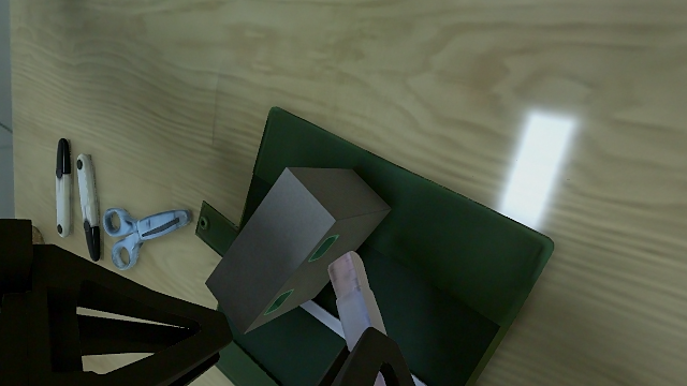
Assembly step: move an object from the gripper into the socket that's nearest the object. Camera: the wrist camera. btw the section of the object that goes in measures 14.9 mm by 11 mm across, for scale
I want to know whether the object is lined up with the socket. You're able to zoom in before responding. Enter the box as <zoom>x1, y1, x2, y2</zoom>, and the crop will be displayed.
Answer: <zoom>270, 200, 450, 380</zoom>
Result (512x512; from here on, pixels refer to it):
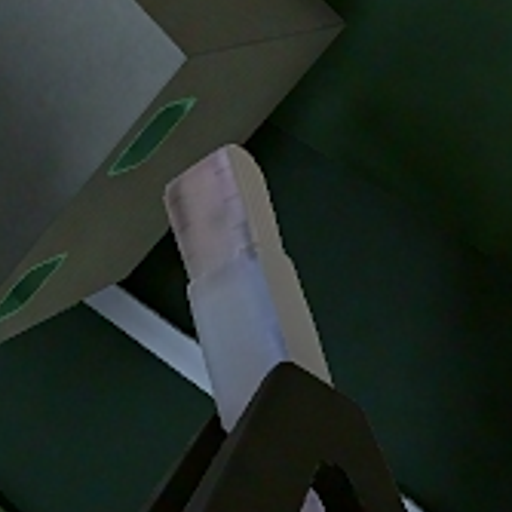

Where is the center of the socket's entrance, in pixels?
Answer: (152, 136)

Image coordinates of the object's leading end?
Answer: (207, 166)

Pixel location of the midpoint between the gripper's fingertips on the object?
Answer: (283, 409)

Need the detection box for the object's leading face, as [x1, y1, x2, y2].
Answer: [159, 136, 255, 195]

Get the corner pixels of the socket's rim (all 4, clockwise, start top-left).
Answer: (161, 108), (196, 98), (144, 161), (106, 174)

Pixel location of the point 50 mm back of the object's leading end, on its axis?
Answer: (297, 471)

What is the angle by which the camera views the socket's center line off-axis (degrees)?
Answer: 75°

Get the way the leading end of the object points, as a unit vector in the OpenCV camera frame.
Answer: [-0.24, -0.71, 0.66]

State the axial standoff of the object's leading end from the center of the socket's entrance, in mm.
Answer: 10.0 mm

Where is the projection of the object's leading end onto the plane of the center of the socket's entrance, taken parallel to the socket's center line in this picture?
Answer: (168, 123)

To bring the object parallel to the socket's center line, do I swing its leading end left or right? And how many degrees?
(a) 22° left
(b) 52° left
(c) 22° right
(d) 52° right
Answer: a

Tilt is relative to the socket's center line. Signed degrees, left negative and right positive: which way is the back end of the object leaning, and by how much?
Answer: -22°

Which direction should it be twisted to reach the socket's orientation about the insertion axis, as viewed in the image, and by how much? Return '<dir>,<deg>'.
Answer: counterclockwise,9

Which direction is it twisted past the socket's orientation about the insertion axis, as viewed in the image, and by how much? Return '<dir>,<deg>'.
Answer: clockwise,9

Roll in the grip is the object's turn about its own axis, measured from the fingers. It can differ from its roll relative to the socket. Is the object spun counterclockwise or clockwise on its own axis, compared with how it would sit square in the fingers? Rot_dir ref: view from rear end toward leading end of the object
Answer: Clockwise

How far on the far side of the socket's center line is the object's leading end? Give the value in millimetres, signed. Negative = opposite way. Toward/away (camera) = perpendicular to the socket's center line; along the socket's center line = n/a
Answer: 0.7

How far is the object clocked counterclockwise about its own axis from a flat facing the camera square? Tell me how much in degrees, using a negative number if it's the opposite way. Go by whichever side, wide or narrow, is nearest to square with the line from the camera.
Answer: 30

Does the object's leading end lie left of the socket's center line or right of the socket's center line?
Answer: Right

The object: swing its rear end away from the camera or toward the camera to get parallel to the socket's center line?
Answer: Away

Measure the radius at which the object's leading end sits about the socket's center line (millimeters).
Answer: 3.5 mm

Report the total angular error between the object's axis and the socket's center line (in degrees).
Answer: 31°
